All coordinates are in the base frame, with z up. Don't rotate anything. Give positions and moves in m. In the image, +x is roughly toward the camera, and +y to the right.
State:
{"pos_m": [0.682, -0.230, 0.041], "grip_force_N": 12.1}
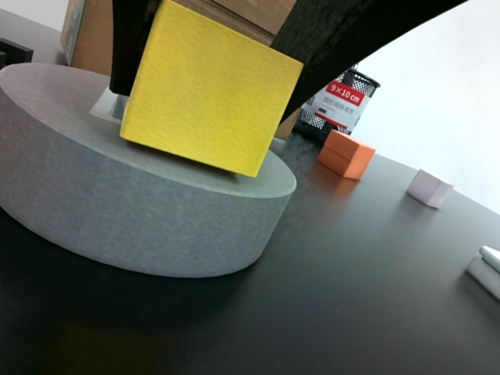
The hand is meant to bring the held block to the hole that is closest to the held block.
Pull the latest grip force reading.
12.1 N
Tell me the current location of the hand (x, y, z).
[0.682, -0.230, 0.041]
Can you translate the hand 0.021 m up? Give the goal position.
[0.682, -0.230, 0.062]
